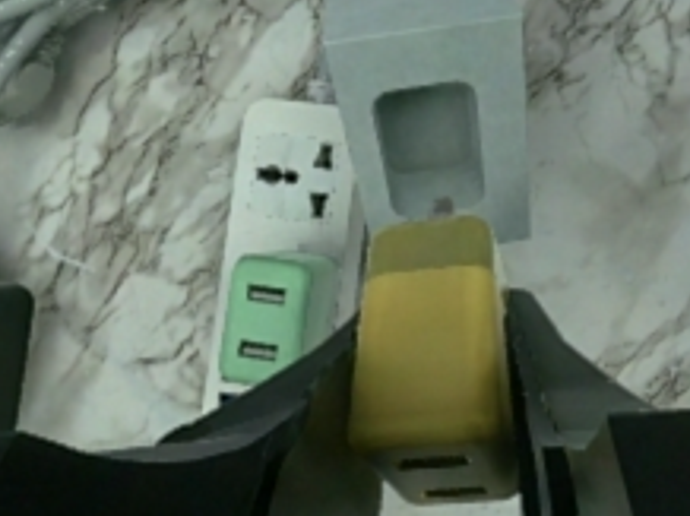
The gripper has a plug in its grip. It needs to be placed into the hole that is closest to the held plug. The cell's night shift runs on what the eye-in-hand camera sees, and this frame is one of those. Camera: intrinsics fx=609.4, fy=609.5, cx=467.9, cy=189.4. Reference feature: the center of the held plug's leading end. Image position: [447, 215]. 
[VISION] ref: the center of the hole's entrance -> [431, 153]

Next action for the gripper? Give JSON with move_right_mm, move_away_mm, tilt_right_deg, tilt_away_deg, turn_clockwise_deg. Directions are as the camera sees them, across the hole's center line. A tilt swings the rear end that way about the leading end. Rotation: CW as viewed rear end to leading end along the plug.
{"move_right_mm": -0.9, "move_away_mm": 3.6, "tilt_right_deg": 10, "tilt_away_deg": -12, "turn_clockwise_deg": 7}
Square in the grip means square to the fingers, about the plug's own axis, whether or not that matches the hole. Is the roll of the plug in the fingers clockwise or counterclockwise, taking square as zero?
Counterclockwise
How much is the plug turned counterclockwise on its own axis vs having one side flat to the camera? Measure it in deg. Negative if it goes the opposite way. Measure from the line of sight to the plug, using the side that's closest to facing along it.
13.0
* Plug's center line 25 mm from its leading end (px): [446, 302]
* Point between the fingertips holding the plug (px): [453, 290]
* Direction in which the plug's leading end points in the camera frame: [-0.01, -0.75, 0.66]
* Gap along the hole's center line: 36 mm
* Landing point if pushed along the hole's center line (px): [432, 143]
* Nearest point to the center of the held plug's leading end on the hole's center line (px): [446, 226]
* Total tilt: 16.0 degrees
